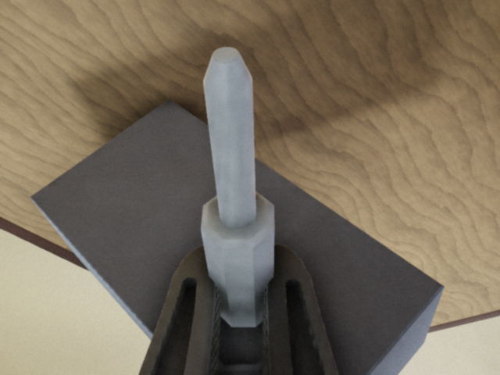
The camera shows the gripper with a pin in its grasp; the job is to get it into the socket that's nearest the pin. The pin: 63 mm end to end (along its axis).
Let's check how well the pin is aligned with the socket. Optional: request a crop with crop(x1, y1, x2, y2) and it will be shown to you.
crop(80, 85, 370, 375)
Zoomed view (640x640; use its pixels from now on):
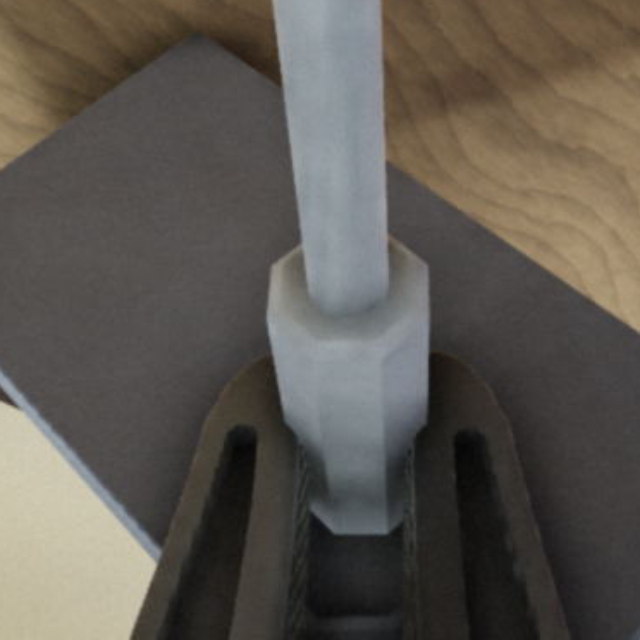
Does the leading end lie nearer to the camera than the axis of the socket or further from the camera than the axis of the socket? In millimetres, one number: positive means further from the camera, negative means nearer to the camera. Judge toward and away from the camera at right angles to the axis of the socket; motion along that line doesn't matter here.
+2.3
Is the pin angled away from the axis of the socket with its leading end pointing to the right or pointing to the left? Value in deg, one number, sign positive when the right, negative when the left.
-6
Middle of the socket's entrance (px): (355, 532)
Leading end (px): (363, 479)
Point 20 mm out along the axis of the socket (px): (320, 437)
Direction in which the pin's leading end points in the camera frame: [0.03, 0.63, 0.77]
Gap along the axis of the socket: 5.4 mm
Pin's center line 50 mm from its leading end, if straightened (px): (246, 123)
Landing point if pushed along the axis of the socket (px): (370, 502)
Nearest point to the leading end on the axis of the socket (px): (346, 509)
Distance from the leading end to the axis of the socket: 3.3 mm
